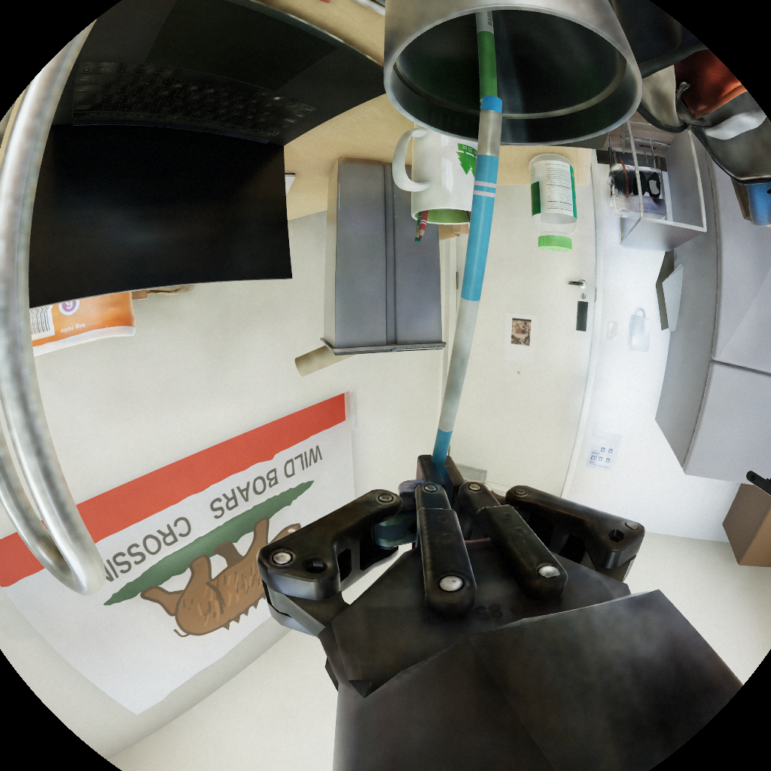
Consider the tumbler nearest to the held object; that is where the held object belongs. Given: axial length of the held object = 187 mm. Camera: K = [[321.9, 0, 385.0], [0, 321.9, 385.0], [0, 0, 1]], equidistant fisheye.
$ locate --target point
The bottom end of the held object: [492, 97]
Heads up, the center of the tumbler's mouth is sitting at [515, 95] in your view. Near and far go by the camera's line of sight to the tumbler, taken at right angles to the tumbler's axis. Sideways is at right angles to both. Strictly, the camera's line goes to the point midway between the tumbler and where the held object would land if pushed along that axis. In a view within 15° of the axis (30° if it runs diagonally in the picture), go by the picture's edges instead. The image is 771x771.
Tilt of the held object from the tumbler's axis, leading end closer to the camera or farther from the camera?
closer
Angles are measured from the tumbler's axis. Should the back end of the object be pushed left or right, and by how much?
Right, 9°
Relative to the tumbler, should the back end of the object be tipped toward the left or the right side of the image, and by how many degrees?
Toward the right side, 9 degrees
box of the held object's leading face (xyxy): [482, 94, 502, 100]
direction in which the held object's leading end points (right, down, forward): [0.04, -0.81, -0.59]
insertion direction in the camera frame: [0.00, -0.96, -0.28]
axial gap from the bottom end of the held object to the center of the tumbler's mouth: 2.2 mm
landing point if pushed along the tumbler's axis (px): [491, 92]
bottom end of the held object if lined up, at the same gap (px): [516, 100]
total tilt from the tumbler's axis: 20°
